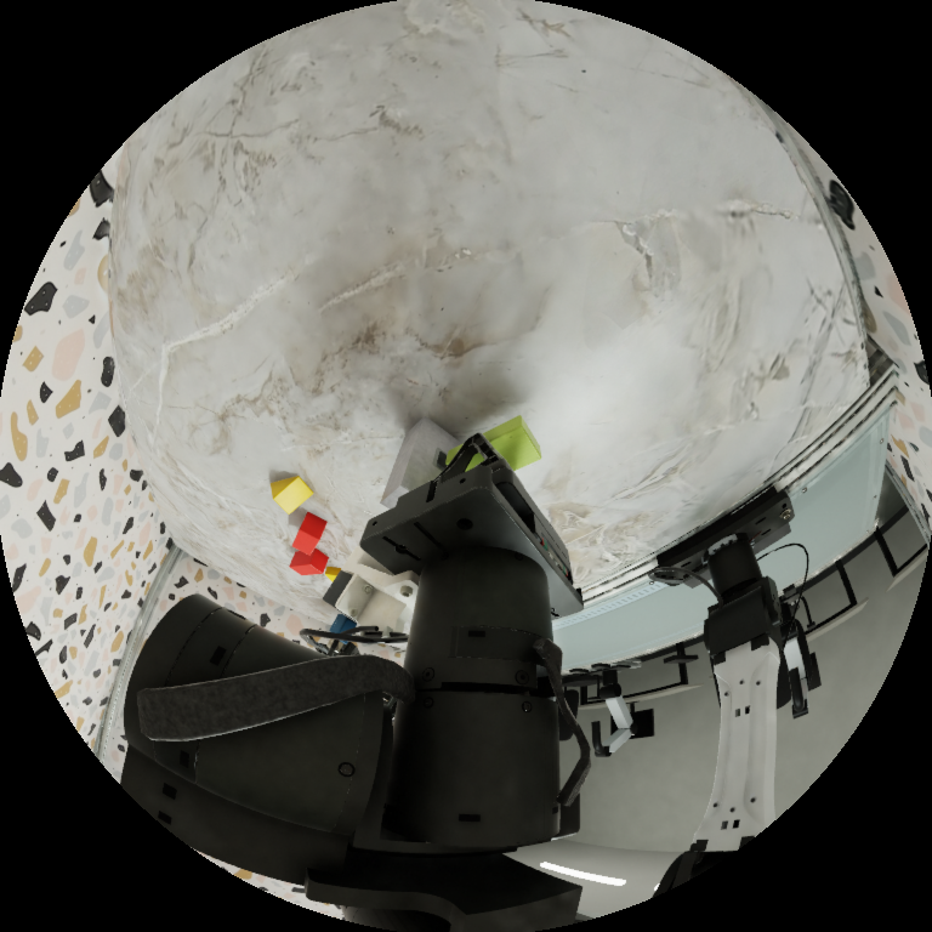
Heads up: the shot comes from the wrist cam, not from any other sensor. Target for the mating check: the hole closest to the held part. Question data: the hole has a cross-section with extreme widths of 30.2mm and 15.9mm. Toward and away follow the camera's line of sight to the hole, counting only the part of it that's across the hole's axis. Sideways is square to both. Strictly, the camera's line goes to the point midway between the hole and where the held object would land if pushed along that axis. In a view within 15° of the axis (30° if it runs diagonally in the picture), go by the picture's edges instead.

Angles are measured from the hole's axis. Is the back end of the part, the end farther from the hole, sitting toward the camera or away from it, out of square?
Away from it
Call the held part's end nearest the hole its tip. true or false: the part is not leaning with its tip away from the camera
true
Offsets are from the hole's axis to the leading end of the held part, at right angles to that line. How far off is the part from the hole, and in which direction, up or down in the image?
3.0 mm down
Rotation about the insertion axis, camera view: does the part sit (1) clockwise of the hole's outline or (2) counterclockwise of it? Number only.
1
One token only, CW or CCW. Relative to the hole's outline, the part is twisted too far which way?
CW
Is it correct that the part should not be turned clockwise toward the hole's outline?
Yes
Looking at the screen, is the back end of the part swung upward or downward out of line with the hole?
downward
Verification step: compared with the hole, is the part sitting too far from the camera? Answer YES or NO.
NO
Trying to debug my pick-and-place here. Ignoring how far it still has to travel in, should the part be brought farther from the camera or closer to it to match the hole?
Farther
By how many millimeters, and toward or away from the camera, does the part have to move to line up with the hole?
4.4 mm away from the camera.
